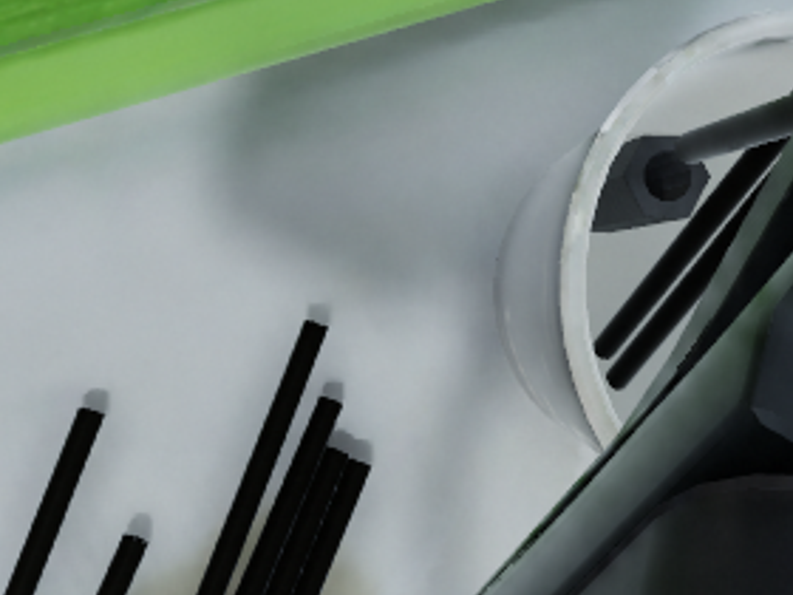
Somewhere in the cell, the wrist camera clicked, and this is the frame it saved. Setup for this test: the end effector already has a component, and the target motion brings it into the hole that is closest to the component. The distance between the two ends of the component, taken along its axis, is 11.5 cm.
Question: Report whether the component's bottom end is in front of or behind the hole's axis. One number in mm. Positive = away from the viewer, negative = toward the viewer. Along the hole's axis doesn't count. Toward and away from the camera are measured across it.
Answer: -3.5

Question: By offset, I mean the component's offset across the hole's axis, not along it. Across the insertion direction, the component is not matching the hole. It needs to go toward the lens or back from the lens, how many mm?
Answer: Back from the lens, 3.5 mm.

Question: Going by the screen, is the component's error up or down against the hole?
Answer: The error is up on the screen.

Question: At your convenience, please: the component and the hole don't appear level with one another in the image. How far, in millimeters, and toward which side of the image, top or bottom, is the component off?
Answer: Toward the top, 2.8 mm
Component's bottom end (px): [689, 147]
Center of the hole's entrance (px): [667, 175]
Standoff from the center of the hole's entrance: 24.3 mm
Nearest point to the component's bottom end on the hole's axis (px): [719, 161]
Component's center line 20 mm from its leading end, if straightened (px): [739, 131]
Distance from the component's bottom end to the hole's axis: 4.5 mm
